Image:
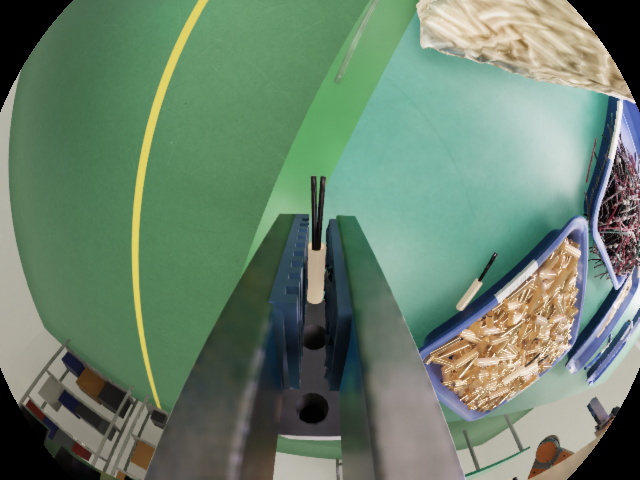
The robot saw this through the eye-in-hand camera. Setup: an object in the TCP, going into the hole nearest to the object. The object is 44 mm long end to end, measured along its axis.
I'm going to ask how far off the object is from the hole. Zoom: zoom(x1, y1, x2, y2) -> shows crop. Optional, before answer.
zoom(220, 230, 380, 390)
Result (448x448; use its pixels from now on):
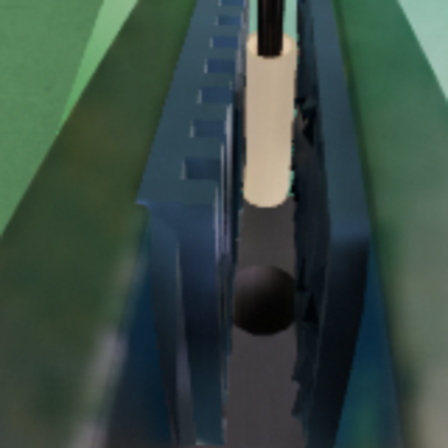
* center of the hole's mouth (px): (262, 299)
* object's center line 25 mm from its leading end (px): (270, 28)
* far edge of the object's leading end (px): (265, 180)
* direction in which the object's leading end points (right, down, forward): [-0.03, 0.84, 0.54]
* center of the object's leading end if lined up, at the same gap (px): (264, 225)
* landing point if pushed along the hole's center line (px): (263, 273)
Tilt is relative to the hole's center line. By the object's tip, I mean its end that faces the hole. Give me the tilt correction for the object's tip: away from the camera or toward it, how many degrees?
Away from the camera, 7°
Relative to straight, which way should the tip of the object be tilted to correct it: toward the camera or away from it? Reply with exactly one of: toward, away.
away
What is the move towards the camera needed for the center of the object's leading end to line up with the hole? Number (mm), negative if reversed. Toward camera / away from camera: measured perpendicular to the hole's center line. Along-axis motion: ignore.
4.4
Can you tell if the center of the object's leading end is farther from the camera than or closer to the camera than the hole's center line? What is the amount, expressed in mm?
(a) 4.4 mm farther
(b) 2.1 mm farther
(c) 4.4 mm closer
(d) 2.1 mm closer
a
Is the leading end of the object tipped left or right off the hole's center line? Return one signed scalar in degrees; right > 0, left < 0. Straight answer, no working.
0
